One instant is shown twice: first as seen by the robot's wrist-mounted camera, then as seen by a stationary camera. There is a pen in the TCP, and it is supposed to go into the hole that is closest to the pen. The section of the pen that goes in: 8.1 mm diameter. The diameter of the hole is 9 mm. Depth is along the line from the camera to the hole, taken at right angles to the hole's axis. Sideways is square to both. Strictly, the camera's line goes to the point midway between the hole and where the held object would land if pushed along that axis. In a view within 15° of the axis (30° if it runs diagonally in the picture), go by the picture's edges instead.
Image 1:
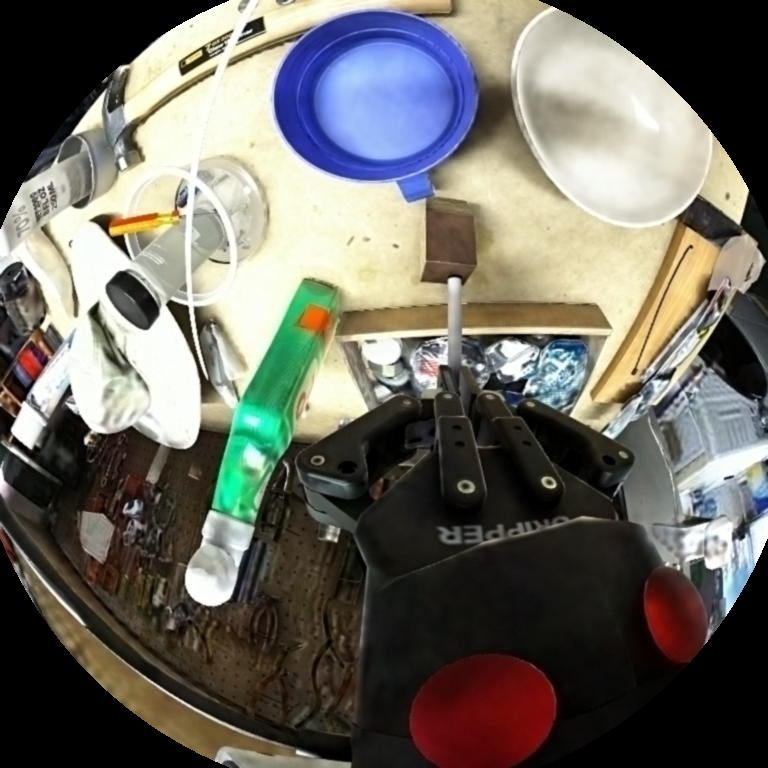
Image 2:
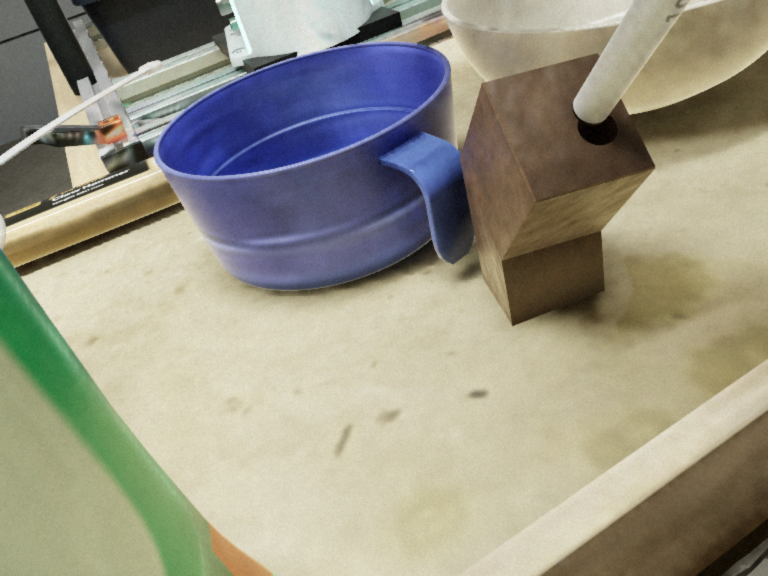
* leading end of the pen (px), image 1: (454, 278)
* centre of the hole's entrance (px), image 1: (455, 277)
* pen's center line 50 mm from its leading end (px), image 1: (454, 360)
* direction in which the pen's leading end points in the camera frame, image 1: [0.03, -1.00, -0.02]
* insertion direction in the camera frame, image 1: [0.05, -1.00, 0.02]
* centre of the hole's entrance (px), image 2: (597, 127)
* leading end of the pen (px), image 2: (589, 110)
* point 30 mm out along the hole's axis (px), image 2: (655, 35)
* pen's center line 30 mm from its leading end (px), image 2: (649, 18)
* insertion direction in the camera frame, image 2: [-0.04, 0.32, 0.95]
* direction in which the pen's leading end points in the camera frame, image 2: [-0.06, 0.29, 0.95]
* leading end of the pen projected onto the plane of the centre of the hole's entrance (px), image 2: (585, 116)
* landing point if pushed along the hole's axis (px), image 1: (454, 274)
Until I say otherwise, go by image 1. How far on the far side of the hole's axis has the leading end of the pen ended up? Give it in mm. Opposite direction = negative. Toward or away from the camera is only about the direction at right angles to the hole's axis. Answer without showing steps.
-3.7
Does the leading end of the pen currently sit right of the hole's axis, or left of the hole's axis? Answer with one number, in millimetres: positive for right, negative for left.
-0.5
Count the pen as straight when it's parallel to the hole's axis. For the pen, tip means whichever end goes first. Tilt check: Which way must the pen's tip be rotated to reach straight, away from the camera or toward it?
The tip must be rotated 2° away from the camera.
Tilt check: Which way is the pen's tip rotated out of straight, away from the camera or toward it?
The tip is rotated 2° toward the camera.
